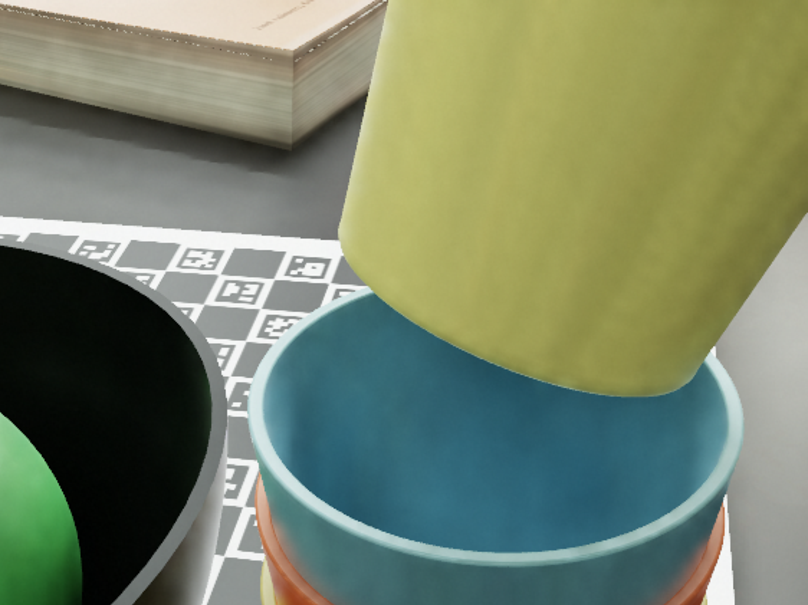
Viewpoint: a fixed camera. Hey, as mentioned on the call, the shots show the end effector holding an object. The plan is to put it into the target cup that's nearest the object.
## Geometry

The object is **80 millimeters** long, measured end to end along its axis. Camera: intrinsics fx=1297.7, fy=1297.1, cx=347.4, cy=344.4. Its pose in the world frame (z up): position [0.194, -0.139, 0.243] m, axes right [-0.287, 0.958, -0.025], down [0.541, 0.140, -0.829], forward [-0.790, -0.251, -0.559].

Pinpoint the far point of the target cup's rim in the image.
(498, 275)
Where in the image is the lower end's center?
(512, 302)
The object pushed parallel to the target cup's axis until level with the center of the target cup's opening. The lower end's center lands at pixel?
(508, 387)
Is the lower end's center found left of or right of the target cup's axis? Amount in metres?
right, 0.0026 m
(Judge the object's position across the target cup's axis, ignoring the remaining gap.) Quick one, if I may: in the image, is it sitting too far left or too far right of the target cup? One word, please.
right
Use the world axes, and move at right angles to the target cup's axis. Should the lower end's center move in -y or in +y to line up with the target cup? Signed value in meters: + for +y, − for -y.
-0.0023
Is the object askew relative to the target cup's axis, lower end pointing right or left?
left
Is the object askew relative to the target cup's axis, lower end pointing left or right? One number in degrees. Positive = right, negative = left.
-19
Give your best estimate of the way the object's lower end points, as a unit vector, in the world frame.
[0.24, -0.29, -0.92]
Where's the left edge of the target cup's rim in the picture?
(265, 381)
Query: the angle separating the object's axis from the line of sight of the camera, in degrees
71°
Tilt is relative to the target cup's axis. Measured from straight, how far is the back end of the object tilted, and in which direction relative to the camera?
12°, away from the camera
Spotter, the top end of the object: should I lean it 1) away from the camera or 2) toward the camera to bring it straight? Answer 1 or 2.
2
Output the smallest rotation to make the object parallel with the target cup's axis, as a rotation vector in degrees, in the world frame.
[17, 14, 0]
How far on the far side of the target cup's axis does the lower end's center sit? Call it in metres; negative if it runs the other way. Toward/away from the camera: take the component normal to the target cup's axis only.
+0.0019
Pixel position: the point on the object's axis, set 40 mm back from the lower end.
(619, 55)
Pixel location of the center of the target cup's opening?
(491, 393)
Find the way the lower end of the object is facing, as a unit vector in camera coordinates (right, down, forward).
[-0.33, 0.86, 0.40]
